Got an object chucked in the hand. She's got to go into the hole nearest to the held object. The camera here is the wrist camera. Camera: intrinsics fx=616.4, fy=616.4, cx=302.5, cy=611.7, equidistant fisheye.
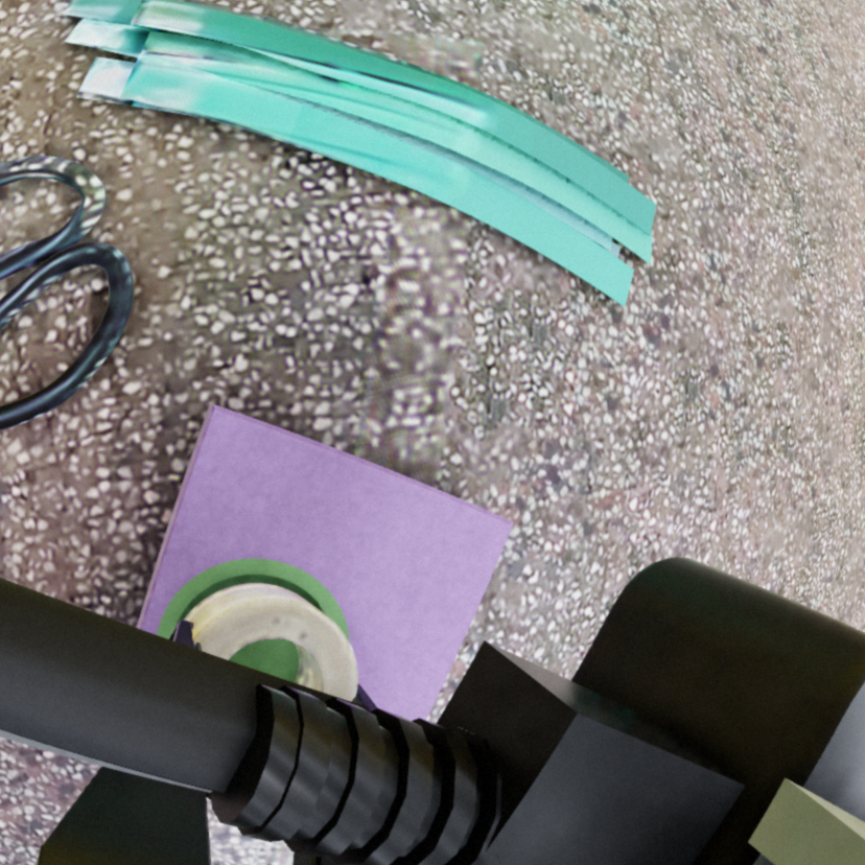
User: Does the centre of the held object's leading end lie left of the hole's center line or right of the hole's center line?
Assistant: left

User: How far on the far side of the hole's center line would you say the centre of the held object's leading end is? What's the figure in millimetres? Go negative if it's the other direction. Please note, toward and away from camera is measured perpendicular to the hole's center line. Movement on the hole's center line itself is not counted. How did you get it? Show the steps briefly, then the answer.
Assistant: Leading end at (252, 665), hole at (254, 653)
Gap along the axis ≈ 13.8 mm
Pushed straight in, it lands at (246, 644)
Its miss has a component of 10.7 px closer to the camera
Scale that way ≈ 3.43 px/mm
Offset = 10.7 / 3.43 = 3.1 mm
Answer: -3.1

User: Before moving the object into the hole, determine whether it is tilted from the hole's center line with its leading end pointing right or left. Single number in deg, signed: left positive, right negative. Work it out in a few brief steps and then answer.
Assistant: Leading end at (252, 665)
10 mm back along its center line: (262, 679)
If it were straight, that would be at (256, 682)
The difference has a component of 6.0 px right
At about 4.3 px/mm, that's 6.0 / 4.3 = 1.4 mm
Its tail end leans asin(1.4 / 10) = 8° that way, so its leading end points left
Answer: 8

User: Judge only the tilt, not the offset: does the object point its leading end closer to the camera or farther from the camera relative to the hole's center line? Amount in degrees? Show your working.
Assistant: Leading end at (252, 665)
10 mm back along its center line: (262, 679)
If it were straight, that would be at (256, 682)
The difference has a component of 1.4 px closer to the camera
At about 3.86 px/mm, that's 1.4 / 3.86 = 0.4 mm
Its tail end leans asin(0.4 / 10) = 2° that way, so its leading end points farther from the camera
Answer: farther, 2°
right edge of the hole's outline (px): (333, 632)
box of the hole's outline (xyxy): [171, 574, 334, 725]
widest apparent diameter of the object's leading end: 167 px
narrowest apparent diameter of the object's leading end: 155 px
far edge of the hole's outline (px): (272, 723)
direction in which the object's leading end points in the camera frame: [-0.30, -0.25, 0.92]
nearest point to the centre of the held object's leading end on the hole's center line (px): (259, 674)
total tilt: 8°
